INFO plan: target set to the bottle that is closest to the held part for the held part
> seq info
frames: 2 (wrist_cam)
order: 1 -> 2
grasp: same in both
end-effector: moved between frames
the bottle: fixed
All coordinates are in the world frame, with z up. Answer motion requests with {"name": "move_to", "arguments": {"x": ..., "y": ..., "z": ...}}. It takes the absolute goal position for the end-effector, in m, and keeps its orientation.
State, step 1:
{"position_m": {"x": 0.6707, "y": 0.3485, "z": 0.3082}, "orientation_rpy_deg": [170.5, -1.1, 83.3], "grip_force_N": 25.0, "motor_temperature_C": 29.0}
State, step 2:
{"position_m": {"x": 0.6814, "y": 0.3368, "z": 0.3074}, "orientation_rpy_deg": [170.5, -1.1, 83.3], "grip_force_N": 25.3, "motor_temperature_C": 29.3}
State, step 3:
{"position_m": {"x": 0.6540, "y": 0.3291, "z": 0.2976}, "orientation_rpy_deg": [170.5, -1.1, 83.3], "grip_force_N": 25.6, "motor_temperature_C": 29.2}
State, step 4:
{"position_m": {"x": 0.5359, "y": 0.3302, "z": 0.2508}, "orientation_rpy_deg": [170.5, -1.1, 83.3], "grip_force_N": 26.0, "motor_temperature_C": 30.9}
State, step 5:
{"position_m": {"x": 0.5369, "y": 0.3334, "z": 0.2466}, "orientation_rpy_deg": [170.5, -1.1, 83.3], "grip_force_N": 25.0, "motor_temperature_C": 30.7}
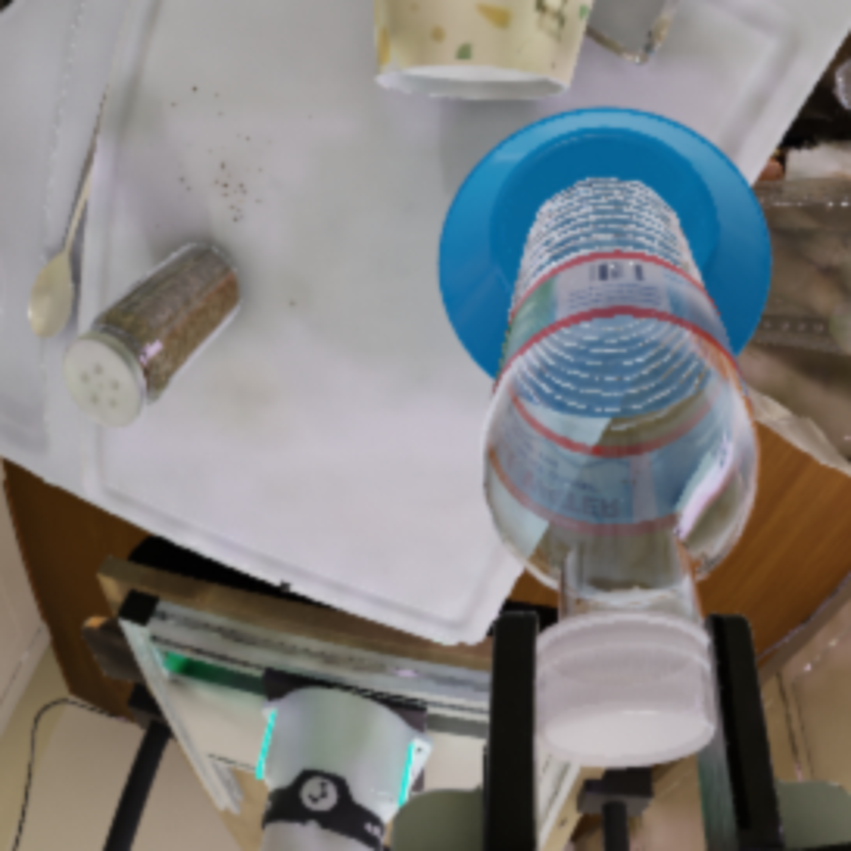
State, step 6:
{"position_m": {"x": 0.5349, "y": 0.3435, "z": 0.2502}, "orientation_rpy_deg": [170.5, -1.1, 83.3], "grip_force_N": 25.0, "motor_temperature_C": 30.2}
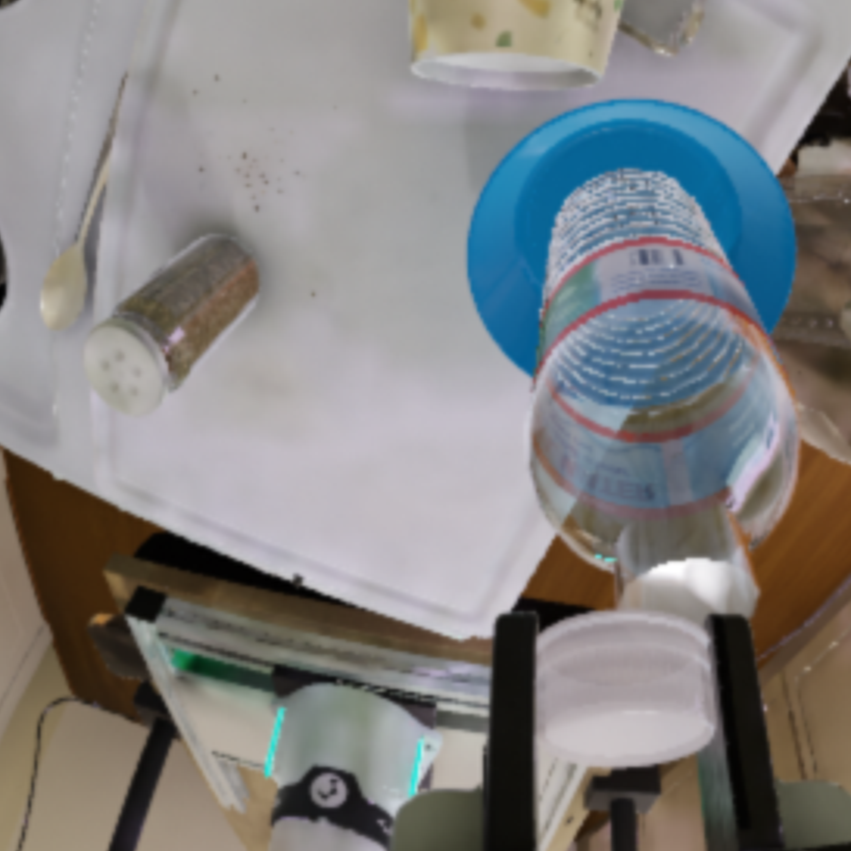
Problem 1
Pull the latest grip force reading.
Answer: 25.0 N
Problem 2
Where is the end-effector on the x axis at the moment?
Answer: 0.5349
